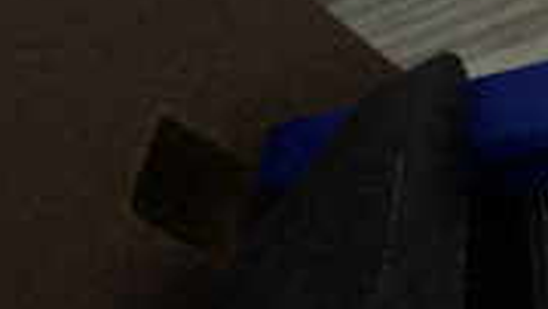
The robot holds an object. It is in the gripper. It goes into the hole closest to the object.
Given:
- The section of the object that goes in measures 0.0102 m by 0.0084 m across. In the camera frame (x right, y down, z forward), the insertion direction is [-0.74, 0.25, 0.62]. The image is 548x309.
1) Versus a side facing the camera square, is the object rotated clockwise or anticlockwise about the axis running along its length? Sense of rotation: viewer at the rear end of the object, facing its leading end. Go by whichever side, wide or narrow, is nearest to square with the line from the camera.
Clockwise
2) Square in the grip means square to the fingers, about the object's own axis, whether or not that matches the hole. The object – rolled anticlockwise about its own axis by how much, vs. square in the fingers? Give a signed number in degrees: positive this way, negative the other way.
+1.3
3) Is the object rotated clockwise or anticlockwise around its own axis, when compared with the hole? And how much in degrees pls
Anticlockwise, 0.4°
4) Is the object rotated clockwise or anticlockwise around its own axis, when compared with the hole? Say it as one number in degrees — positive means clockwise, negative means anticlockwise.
-0.4
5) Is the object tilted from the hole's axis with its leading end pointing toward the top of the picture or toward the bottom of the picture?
Up
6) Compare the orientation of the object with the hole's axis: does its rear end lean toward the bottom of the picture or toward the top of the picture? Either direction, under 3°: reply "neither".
neither
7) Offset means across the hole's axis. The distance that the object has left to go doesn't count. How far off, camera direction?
11 mm too far from the camera.
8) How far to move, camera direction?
11 mm toward the camera.
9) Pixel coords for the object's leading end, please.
(287,173)
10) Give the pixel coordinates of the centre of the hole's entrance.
(194,188)
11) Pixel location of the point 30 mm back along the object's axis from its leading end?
(493,137)
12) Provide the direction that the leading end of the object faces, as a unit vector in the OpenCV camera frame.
[-0.73, 0.21, 0.65]
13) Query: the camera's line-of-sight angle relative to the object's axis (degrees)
42.3°
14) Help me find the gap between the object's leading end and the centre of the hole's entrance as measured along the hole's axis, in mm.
3 mm
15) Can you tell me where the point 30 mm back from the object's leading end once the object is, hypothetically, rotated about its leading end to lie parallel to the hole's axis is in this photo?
(495,123)
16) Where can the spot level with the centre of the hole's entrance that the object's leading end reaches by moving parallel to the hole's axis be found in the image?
(270,177)
